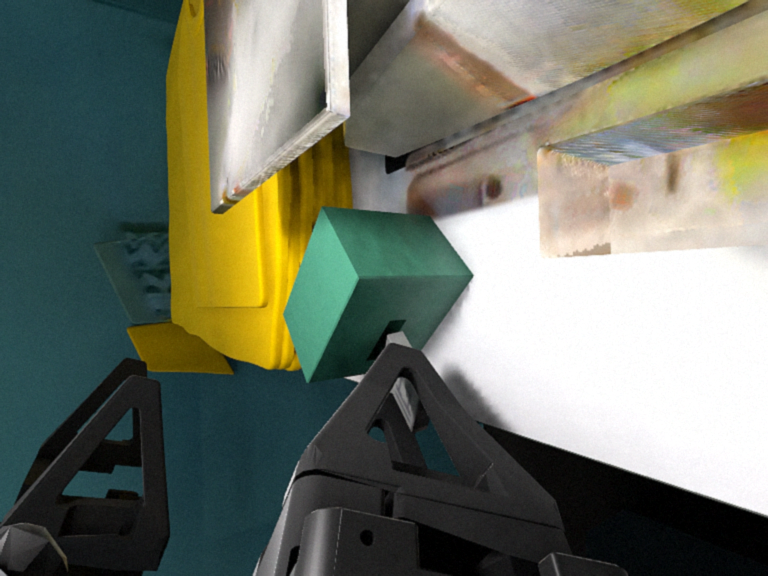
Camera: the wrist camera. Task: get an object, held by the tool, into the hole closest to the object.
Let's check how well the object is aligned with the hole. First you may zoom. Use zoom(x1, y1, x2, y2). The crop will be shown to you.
zoom(300, 300, 480, 480)
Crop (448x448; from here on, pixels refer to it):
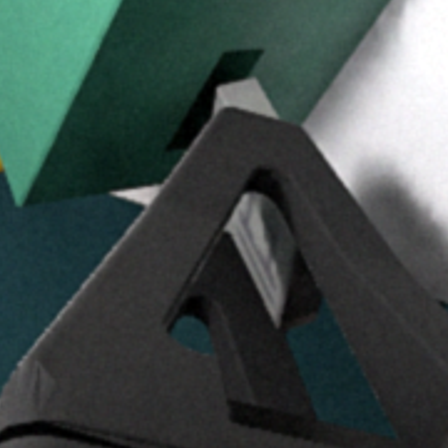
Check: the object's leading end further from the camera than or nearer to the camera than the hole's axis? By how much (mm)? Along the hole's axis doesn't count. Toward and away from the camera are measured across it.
2.8 mm further
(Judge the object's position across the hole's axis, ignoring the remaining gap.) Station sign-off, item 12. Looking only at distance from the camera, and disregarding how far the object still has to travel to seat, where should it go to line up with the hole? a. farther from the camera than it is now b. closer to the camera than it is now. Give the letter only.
b
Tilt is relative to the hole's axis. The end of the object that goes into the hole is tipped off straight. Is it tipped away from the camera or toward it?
away
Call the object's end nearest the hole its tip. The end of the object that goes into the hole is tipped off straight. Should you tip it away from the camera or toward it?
toward
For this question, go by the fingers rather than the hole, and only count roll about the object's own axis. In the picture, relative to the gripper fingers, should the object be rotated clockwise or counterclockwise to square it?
It should be rotated clockwise.
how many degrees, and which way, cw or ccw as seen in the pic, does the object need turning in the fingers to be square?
15.9° cw
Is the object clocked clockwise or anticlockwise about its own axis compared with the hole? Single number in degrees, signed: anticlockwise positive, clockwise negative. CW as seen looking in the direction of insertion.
16.2
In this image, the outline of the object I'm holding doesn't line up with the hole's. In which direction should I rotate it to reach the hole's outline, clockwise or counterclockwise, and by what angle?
Clockwise, 16.2°.
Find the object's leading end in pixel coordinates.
(227, 128)
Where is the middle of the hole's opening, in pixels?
(213, 101)
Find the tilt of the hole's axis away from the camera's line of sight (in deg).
61.2
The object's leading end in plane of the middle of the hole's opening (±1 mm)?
No
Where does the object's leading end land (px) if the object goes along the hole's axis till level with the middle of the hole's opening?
(217, 108)
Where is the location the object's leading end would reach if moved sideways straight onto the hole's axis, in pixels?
(223, 121)
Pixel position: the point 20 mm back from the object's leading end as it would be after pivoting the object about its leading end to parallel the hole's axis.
(276, 225)
